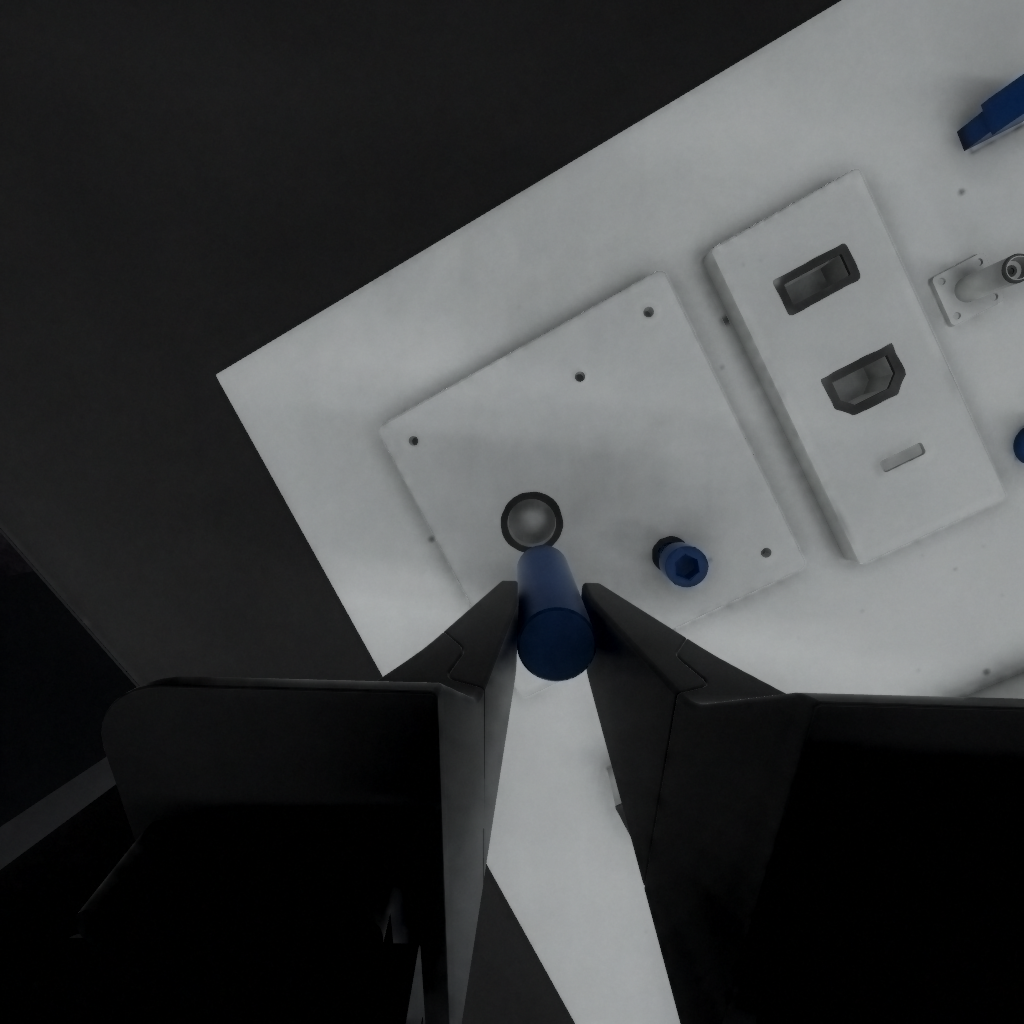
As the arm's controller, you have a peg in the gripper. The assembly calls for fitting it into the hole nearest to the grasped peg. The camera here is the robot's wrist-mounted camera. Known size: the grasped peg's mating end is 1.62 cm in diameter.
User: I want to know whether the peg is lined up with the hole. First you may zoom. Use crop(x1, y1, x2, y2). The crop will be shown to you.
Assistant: crop(450, 480, 650, 680)
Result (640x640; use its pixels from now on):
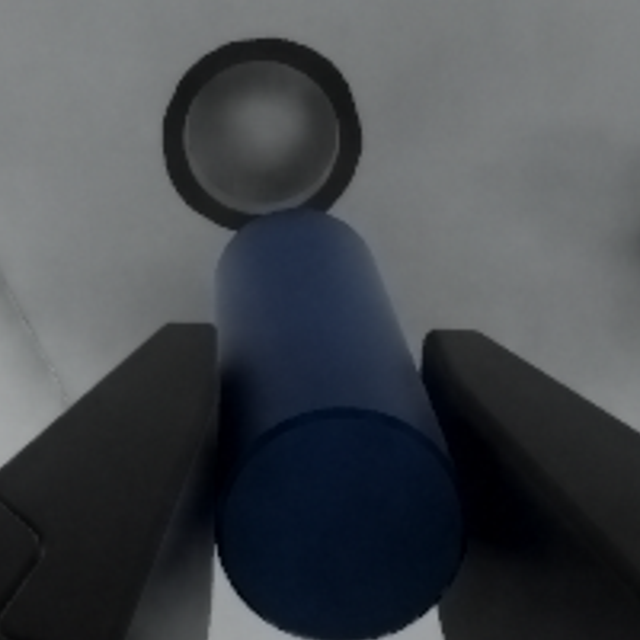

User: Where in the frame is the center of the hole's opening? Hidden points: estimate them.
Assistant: (261, 138)

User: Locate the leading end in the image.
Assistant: (296, 287)

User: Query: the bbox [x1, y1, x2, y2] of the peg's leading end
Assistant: [213, 207, 378, 365]

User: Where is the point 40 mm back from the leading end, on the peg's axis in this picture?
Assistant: (329, 460)

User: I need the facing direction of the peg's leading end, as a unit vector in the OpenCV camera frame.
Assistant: [0.01, -0.18, 0.98]

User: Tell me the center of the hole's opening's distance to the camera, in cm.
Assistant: 15.6 cm

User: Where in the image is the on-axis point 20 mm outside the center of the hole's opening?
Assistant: (256, 164)

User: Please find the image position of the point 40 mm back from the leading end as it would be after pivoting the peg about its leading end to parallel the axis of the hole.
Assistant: (297, 417)

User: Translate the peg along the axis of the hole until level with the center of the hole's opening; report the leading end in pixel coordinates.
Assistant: (295, 249)

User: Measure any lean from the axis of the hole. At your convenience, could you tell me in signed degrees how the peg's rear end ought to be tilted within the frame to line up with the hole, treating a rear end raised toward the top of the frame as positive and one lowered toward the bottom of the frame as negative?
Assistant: +5°

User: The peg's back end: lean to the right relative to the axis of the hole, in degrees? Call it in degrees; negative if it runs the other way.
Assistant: 3

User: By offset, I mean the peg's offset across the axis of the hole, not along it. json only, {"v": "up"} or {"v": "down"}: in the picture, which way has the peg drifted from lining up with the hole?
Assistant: {"v": "down"}

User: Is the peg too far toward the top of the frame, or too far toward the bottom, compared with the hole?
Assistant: Too far toward the bottom
